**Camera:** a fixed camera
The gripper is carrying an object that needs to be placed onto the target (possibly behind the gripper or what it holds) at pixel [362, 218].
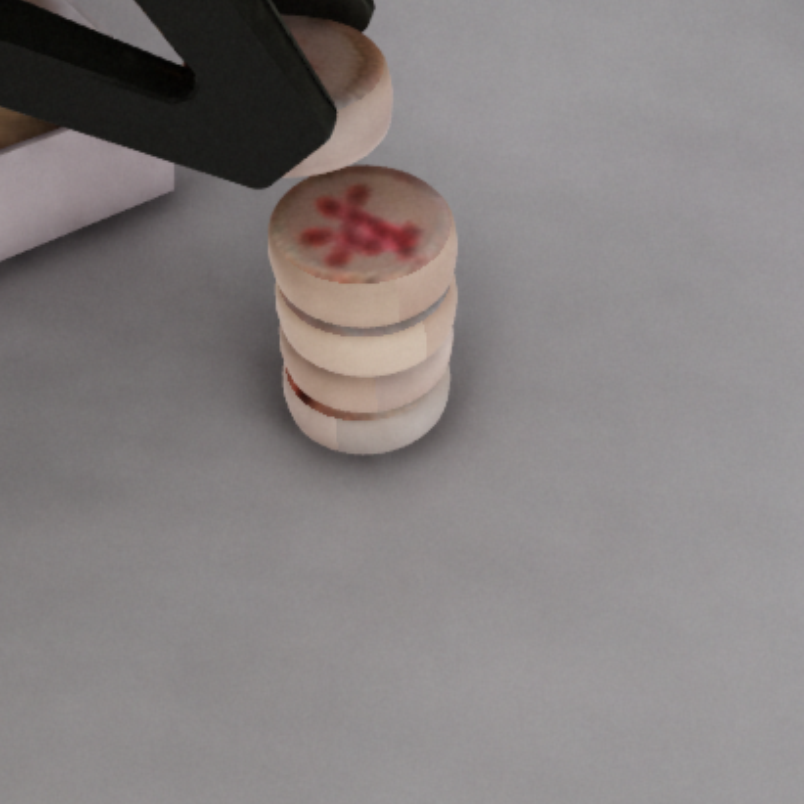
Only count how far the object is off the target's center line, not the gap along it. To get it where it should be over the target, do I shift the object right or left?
right

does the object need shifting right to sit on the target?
yes

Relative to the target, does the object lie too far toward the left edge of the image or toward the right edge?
It lies too far toward the left edge.

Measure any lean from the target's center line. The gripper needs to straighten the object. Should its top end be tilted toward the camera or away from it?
toward

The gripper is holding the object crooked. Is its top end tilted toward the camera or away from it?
away

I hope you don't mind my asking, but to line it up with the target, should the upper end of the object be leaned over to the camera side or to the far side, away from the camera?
Camera side

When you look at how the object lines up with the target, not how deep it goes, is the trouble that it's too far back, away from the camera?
Yes
